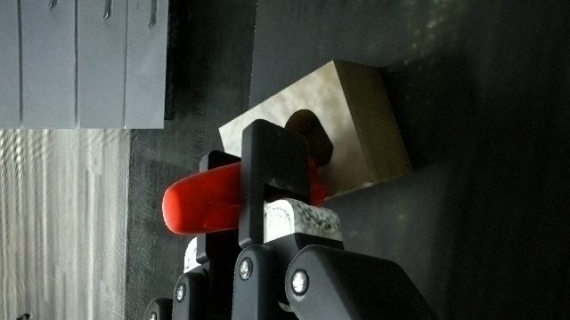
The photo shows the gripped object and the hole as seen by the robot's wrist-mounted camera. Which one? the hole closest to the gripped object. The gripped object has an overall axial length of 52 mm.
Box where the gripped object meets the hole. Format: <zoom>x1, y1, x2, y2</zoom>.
<zoom>110, 20, 380, 290</zoom>
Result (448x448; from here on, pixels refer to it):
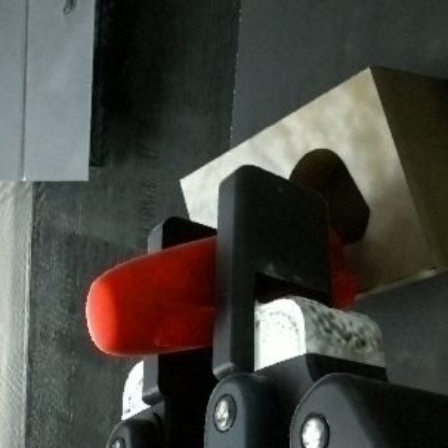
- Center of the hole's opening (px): (322, 205)
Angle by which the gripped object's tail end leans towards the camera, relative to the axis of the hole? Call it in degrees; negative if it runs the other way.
-5
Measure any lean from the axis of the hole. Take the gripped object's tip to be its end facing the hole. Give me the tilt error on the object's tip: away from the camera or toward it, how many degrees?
Toward the camera, 5°
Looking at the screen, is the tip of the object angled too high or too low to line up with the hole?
Too high
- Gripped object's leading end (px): (322, 271)
